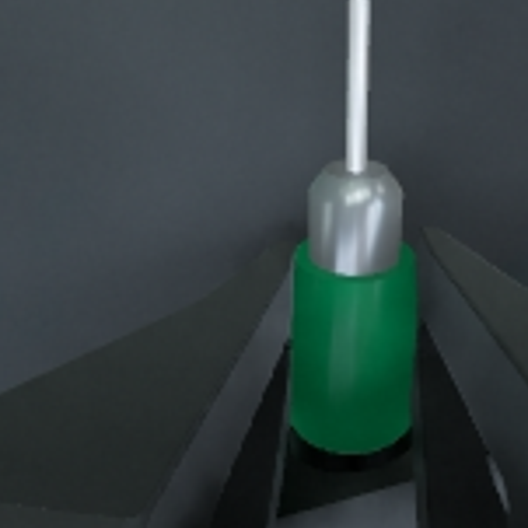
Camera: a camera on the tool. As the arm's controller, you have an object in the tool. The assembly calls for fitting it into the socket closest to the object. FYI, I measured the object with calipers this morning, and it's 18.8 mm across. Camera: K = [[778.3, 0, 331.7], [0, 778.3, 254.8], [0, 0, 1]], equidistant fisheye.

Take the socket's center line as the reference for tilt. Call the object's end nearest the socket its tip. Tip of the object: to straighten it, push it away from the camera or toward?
Toward
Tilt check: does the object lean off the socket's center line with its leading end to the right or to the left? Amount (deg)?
left, 8°
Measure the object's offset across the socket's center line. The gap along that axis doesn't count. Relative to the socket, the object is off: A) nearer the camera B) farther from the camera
B
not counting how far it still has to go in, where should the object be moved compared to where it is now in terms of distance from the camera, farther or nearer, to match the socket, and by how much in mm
nearer, 1.7 mm
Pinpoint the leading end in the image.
[350, 417]
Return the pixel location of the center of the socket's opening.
[354, 431]
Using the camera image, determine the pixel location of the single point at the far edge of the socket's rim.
[348, 396]
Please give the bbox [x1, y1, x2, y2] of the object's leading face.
[287, 381, 413, 458]
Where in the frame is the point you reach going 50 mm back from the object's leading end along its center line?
[357, 83]
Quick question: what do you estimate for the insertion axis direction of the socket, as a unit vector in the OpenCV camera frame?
[0.14, 0.92, 0.38]
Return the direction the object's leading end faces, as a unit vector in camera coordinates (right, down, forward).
[-0.01, 0.90, 0.43]
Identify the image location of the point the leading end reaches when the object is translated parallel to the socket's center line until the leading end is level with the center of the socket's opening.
[351, 425]
